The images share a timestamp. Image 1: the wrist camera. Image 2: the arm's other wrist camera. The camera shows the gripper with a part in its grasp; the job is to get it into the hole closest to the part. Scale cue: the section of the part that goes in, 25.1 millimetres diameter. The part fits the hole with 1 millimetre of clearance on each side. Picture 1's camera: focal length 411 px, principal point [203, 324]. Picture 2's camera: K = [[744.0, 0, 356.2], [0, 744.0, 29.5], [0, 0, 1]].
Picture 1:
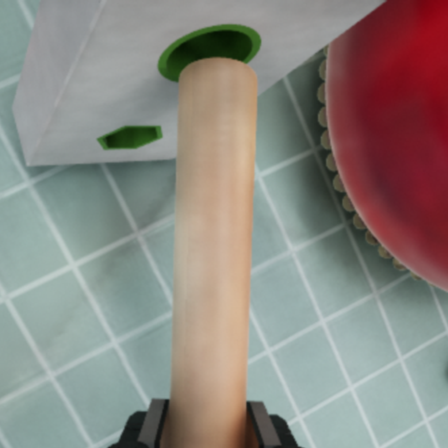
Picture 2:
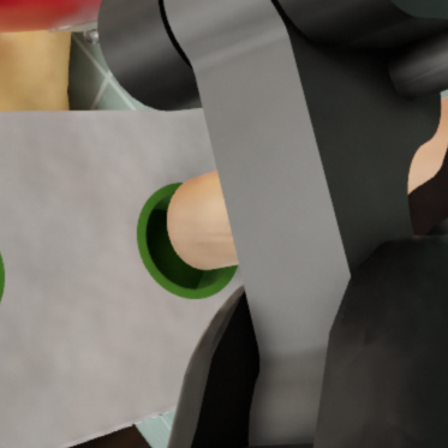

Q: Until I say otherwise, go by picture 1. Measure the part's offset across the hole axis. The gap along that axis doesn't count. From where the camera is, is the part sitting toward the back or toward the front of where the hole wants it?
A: back

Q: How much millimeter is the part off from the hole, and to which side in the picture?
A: 2 mm to the right

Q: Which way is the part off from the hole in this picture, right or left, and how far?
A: Right, 2 mm

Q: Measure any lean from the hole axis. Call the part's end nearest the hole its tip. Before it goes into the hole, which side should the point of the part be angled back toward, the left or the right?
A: It should be angled back toward the left.

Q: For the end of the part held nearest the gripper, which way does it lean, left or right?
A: left
